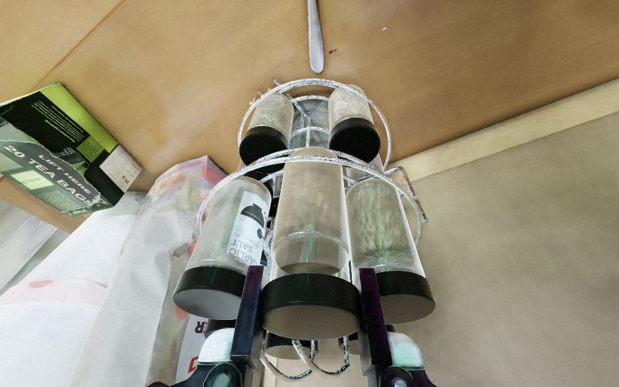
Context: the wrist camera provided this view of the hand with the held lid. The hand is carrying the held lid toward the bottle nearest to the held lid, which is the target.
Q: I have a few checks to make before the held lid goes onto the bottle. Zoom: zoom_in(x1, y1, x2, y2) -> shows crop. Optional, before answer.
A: zoom_in(240, 210, 380, 350)
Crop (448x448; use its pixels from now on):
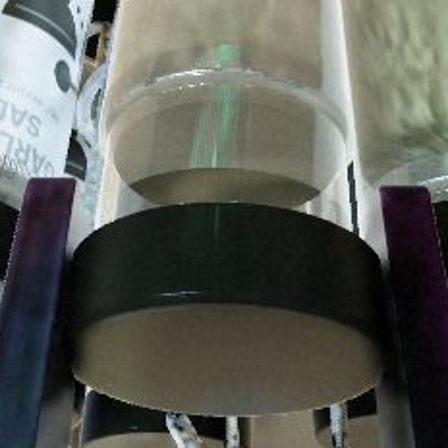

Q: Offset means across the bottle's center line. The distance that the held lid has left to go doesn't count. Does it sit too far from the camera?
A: No.

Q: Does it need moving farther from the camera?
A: Yes.

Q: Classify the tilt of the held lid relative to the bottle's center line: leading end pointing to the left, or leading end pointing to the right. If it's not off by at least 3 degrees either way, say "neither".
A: neither
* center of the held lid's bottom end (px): (226, 276)
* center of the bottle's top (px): (225, 165)
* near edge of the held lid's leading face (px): (228, 200)
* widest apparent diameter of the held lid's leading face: 313 px
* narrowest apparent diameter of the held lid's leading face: 134 px
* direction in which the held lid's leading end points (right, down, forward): [0.03, -0.70, 0.71]
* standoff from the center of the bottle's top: 19 mm
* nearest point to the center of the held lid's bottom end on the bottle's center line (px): (222, 283)
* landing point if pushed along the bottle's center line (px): (229, 158)
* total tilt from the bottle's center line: 0 degrees
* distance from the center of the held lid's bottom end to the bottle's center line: 2 mm
